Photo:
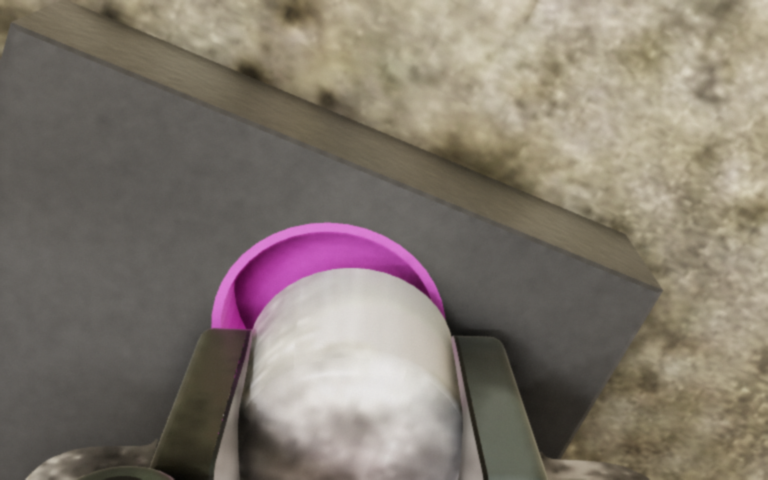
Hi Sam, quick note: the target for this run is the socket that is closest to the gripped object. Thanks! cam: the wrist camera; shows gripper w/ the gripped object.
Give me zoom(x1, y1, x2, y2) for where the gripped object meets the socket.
zoom(90, 70, 500, 480)
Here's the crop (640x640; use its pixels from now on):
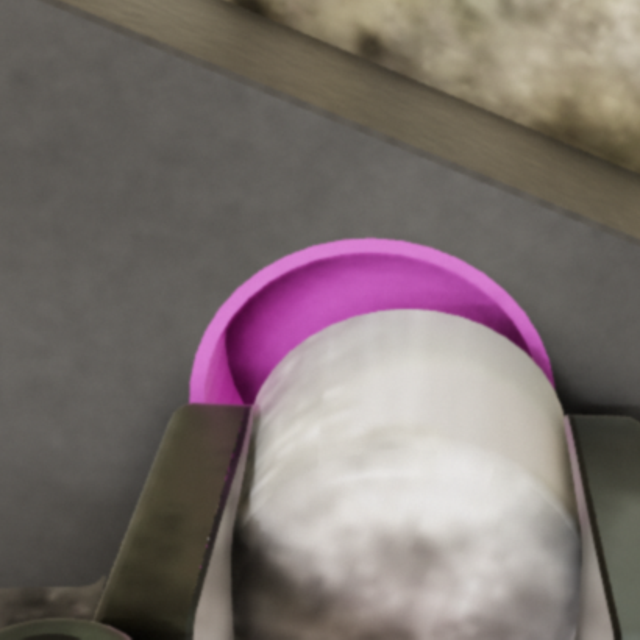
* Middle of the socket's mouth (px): [373, 408]
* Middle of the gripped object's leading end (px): [407, 451]
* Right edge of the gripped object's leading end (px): [566, 460]
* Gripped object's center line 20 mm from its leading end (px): [406, 596]
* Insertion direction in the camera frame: [-0.01, -0.38, 0.92]
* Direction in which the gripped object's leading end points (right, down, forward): [-0.03, -0.44, 0.90]
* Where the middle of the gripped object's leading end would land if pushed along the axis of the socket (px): [408, 425]
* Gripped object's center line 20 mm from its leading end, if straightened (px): [400, 584]
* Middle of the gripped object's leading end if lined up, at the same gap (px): [370, 433]

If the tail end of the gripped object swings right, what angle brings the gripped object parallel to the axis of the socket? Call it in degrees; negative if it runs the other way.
-1.5

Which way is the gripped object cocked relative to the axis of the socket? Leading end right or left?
Left

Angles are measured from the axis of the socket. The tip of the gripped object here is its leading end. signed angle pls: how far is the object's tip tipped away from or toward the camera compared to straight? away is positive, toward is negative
-3.3°

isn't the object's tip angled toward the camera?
yes

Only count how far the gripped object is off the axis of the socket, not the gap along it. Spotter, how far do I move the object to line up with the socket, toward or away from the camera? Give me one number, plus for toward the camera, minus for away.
+1.5 mm

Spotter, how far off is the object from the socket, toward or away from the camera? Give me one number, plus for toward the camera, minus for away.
-1.5 mm

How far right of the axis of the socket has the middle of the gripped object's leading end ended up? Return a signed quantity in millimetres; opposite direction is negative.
3.4

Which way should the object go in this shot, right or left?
It should go left.
